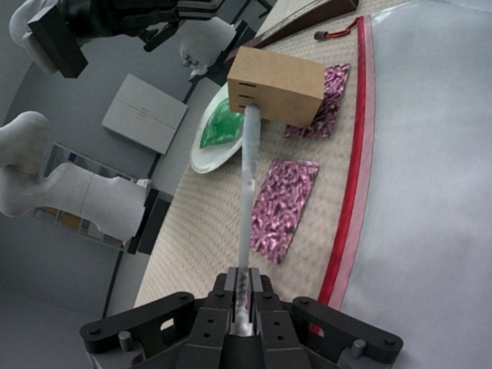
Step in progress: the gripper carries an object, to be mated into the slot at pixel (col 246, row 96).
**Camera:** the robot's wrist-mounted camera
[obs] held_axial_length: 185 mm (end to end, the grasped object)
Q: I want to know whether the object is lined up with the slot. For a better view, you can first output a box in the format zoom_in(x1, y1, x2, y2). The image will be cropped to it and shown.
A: zoom_in(200, 70, 300, 170)
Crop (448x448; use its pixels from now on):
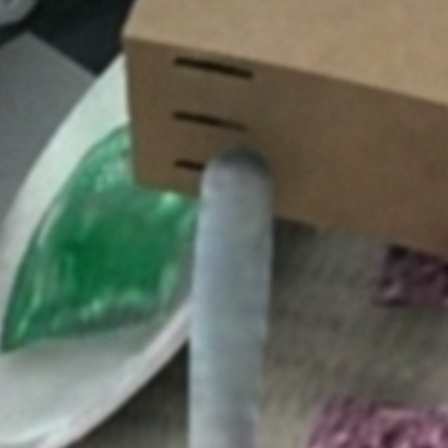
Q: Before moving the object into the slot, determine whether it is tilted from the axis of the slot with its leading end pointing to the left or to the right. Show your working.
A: Leading end at [239, 146]
50 mm back along its center line: [224, 405]
If it were straight, that would be at [169, 389]
The difference has a component of 57.0 px to the right
At about 6.22 px/mm, that's 57.0 / 6.22 = 9.2 mm
Its rear end leans asin(9.2 / 50) = 11° that way, so its leading end points to the left
Final answer: Left
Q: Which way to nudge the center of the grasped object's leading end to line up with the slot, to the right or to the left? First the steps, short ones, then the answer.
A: Leading end at [239, 146], slot at [210, 120]
Gap along the axis ≈ 4.2 mm
Pushed straight in, it lands at [244, 129]
Its miss has a component of 35.9 px to the right
Scale that way ≈ 5.48 px/mm
Offset = 35.9 / 5.48 = 6.6 mm
Final answer: Left
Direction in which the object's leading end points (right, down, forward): [0.06, -0.97, 0.23]
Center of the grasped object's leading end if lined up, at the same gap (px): [204, 137]
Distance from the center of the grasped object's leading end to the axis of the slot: 6.6 mm
